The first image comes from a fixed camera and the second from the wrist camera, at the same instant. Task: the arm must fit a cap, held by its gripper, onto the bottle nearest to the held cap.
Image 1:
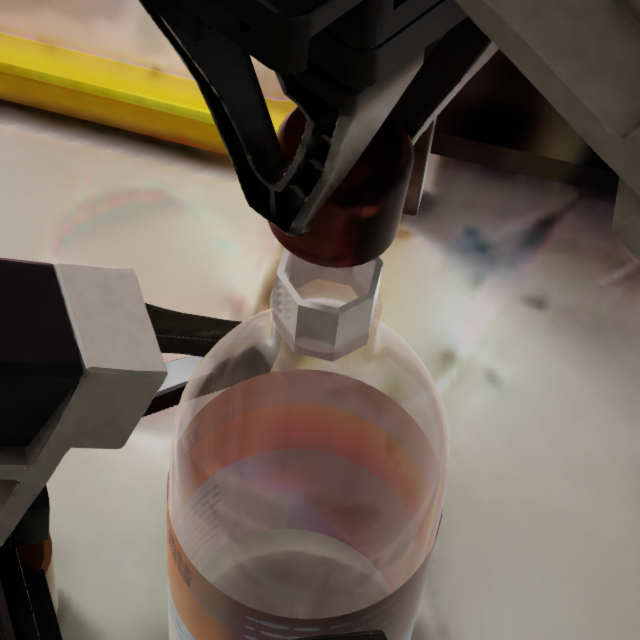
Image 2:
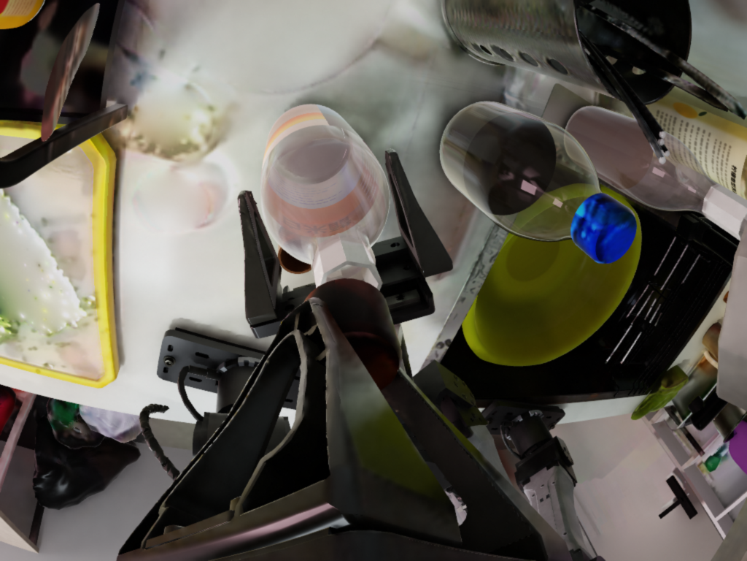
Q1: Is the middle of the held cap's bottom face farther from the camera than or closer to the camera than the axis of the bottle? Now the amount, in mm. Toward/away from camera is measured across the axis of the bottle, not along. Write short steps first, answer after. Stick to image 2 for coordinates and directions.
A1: Image 2: leading end at (344, 317), bottle at (350, 288)
Image 1: leading end at (332, 213), bottle at (330, 268)
Let g be the gap along the axis, d the offset away from image 2's camera, and s the offset to the right in image 2
s ≈ -4.2 mm
In image 2 it looks 7.9 mm out along the axis: 0.59 g + 0.81 d + 0.02 s = 7.9
In image 1 it looks 11.3 mm out along the axis: 0.53 g - 0.3 d - 0.79 s = 11.3
Solving: g = 14.6 mm, d = -0.8 mm
Answer: Closer, 0.8 mm

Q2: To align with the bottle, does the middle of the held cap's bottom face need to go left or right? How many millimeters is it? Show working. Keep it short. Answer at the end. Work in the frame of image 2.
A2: Leading end at (344, 317), bottle at (350, 288)
Gap along the axis ≈ 14.6 mm
Pushed straight on, it lands at (337, 290)
Its miss has a component of 12.5 px left
Scale that way ≈ 2.94 px/mm
Offset = 12.5 / 2.94 = 4.3 mm
Answer: Right, 4.3 mm

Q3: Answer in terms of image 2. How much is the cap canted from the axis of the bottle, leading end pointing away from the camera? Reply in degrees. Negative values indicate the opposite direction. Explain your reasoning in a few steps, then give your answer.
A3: If it were straight, the cap would be seen about 40° from end-on
It's seen about 36° from end-on
Its back end leans 40 - 36 = 4° closer to the camera, so its leading end points farther from the camera
Answer: 4
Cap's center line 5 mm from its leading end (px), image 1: (335, 198)
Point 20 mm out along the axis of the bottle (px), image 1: (336, 216)
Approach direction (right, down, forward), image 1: [-0.06, 0.51, 0.86]
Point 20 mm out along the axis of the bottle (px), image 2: (361, 326)
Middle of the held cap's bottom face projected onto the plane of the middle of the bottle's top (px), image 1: (328, 250)
